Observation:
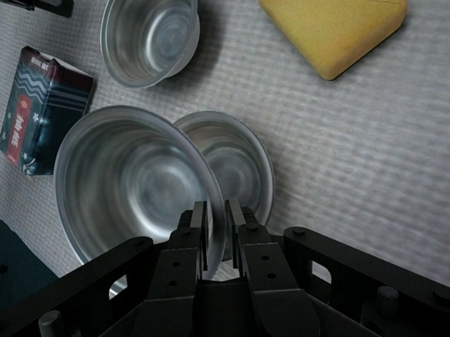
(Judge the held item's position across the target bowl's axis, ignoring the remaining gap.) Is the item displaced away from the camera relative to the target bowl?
Yes
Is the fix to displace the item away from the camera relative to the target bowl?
No
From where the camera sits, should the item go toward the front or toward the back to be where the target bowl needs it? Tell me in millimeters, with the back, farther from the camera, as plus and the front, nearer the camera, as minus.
-9.4 mm
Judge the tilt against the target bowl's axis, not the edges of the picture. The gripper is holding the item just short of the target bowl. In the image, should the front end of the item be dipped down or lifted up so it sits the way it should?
down
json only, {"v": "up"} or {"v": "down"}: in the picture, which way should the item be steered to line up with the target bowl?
{"v": "up"}
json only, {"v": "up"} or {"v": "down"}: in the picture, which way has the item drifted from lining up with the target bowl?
{"v": "down"}
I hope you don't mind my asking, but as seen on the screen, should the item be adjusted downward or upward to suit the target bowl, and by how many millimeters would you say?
Upward, 3.0 mm
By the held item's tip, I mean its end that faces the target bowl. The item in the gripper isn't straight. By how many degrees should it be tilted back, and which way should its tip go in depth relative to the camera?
6°, tip toward the camera
